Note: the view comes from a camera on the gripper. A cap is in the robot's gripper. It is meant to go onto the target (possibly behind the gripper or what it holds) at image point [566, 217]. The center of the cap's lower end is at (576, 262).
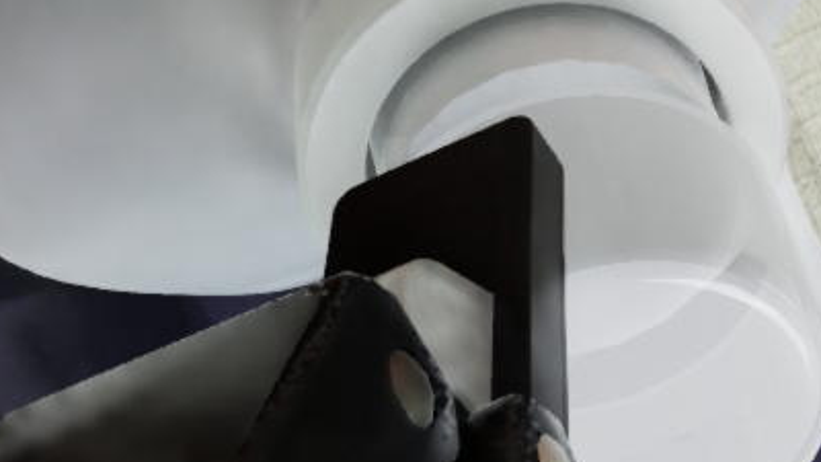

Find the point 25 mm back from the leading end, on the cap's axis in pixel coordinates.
(619, 424)
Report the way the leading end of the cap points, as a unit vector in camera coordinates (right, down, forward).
[-0.22, -0.59, 0.77]
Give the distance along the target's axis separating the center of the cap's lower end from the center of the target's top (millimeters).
8.3 mm
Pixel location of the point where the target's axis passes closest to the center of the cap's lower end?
(576, 260)
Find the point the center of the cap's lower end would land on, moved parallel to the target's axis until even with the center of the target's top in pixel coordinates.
(565, 219)
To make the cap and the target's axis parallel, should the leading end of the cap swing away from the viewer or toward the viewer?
away
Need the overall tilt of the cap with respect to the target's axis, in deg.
3 deg
